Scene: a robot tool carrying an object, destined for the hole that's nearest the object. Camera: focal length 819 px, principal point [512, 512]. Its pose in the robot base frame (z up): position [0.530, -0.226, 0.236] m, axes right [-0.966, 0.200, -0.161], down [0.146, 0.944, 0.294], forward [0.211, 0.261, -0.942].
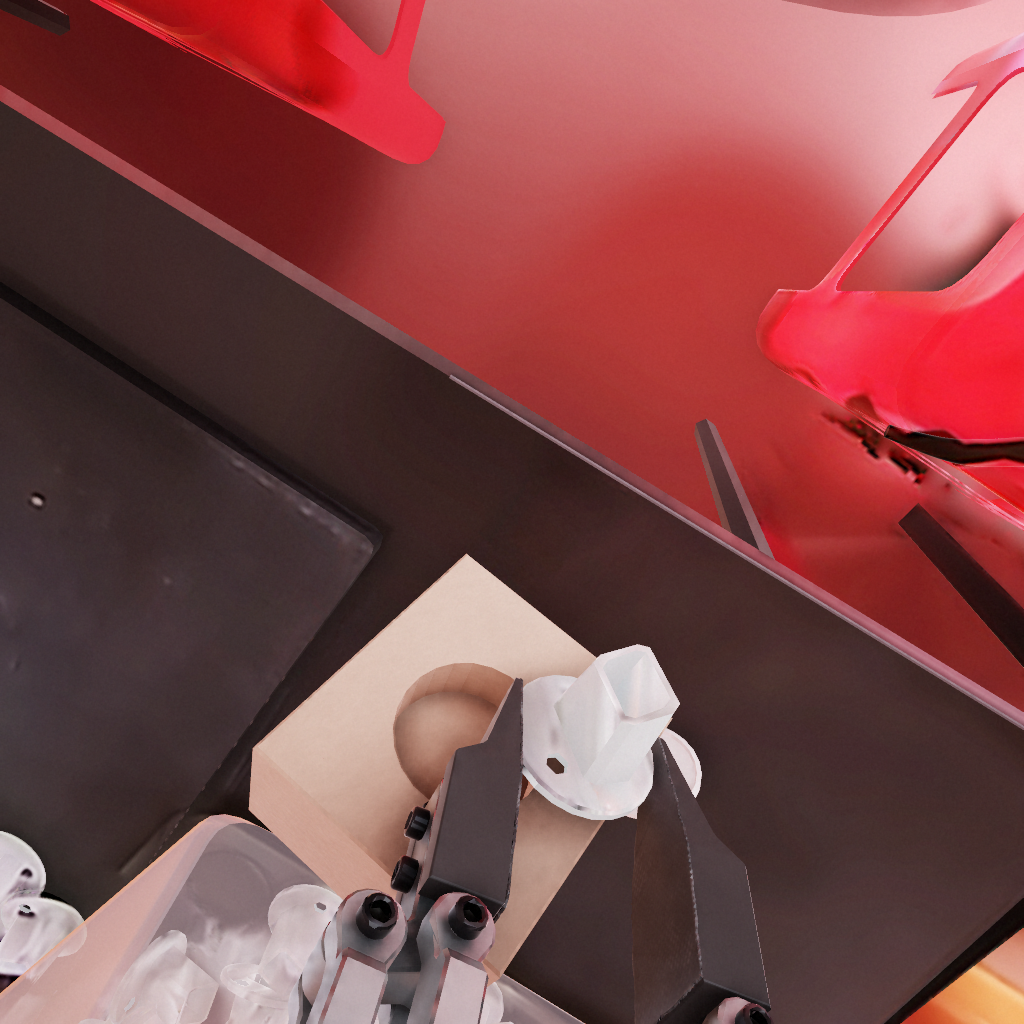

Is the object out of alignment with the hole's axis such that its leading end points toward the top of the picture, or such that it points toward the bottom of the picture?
down
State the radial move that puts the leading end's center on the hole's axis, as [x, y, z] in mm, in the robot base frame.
[18.6, -10.6, 3.5]
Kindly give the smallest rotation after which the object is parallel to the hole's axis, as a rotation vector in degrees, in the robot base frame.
[-10, 10, 3]
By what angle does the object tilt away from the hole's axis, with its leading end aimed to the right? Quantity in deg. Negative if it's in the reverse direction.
-8
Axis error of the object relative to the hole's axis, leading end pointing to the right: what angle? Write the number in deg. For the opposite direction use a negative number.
-8
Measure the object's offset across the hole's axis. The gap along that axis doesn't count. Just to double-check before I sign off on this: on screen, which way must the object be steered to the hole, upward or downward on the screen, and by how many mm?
Upward, 4 mm
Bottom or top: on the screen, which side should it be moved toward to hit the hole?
top
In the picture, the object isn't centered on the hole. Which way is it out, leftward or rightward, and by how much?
Rightward, 21 mm
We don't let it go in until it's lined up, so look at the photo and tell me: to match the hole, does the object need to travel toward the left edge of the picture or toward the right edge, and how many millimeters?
Toward the left edge, 21 mm
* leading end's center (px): [578, 746]
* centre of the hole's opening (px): [472, 734]
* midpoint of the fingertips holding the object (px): [583, 713]
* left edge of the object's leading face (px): [505, 730]
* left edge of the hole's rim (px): [393, 725]
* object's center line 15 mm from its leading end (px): [611, 704]
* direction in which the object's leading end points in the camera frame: [-0.40, 0.72, 0.57]
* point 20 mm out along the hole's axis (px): [495, 693]
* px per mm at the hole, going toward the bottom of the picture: 4.4
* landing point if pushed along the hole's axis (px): [567, 760]
